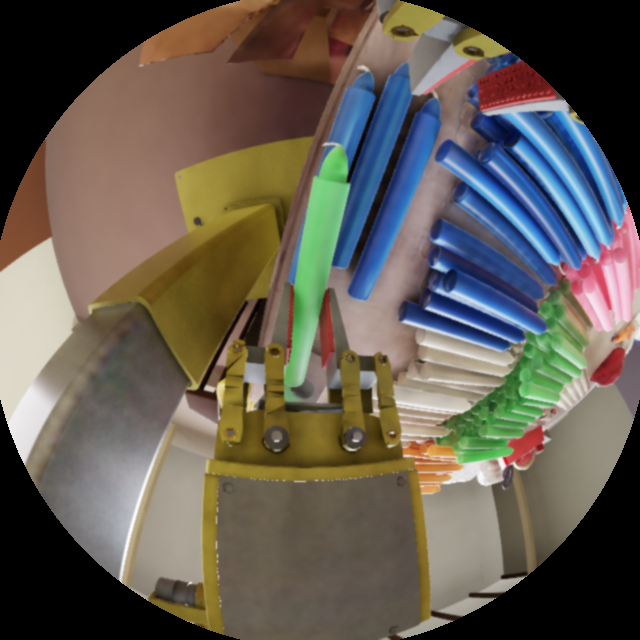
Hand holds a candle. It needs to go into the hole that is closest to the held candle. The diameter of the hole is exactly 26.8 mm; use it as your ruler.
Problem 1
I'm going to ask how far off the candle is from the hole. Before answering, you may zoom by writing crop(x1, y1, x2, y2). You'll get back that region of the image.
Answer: crop(250, 310, 350, 410)
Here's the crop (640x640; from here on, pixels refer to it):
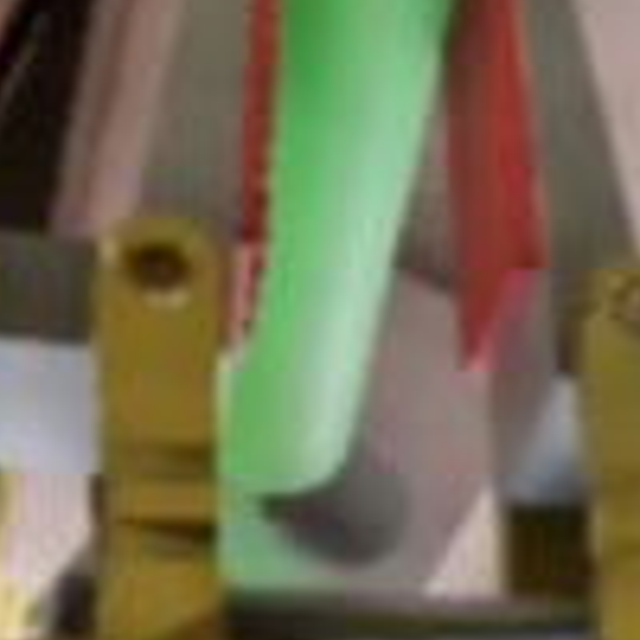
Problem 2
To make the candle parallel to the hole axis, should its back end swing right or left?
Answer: Right
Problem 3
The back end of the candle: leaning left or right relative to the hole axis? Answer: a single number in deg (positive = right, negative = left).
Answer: -6
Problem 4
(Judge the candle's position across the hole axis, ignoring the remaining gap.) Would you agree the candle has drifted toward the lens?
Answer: Yes
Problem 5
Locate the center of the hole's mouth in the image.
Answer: (335, 498)
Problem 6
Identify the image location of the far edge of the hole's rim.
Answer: (356, 441)
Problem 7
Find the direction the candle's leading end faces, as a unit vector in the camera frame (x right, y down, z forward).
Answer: [-0.19, 0.80, 0.57]
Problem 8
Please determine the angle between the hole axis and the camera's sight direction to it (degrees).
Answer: 36
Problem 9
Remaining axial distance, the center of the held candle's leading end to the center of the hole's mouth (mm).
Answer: 16.1 mm
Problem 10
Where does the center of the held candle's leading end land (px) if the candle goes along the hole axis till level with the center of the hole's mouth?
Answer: (254, 493)
